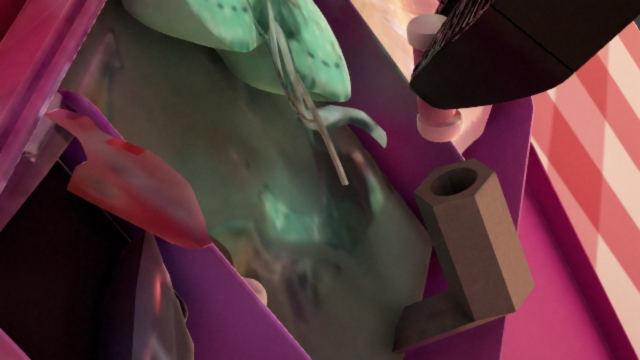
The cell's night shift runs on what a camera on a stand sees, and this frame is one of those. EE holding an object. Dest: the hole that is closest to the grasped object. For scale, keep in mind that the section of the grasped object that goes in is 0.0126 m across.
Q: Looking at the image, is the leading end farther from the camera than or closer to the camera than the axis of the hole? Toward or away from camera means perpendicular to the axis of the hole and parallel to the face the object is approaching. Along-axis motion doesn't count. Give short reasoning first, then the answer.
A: Leading end at (440, 131), hole at (453, 181)
Gap along the axis ≈ 17.1 mm
Pushed straight in, it lands at (459, 181)
Its miss has a component of 1.9 px closer to the camera
Scale that way ≈ 1.76 px/mm
Offset = 1.9 / 1.76 = 1.1 mm
Answer: closer
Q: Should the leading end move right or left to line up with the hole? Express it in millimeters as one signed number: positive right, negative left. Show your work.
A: Leading end at (440, 131), hole at (453, 181)
Gap along the axis ≈ 17.1 mm
Pushed straight in, it lands at (459, 181)
Its miss has a component of 5.2 px right
Scale that way ≈ 3.57 px/mm
Offset = 5.2 / 3.57 = 1.5 mm
Answer: -1.5
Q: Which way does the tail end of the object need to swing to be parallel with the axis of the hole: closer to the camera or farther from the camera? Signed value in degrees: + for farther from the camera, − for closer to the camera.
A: 6
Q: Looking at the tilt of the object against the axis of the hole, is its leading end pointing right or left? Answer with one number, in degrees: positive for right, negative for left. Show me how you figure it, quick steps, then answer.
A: Leading end at (440, 131)
30 mm back along its center line: (436, 35)
If it were straight, that would be at (406, 37)
The difference has a component of 28.6 px right
At about 3.77 px/mm, that's 28.6 / 3.77 = 7.6 mm
Its tail end leans asin(7.6 / 30) = 15° that way, so its leading end points left
Answer: -15
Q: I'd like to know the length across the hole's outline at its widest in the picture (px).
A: 50
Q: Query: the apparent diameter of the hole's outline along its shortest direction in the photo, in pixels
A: 24
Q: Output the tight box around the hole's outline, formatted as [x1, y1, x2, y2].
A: [430, 167, 477, 196]
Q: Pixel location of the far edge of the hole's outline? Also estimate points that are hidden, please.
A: (449, 170)
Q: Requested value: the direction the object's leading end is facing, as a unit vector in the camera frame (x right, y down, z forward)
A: [0.08, 0.83, 0.55]
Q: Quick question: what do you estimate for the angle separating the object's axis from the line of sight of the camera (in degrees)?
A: 58
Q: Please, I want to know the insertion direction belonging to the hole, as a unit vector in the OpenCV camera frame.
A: [0.34, 0.82, 0.47]
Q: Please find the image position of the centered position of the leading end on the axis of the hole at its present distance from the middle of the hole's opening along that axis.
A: (435, 131)
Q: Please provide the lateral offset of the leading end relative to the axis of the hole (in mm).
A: 1.8
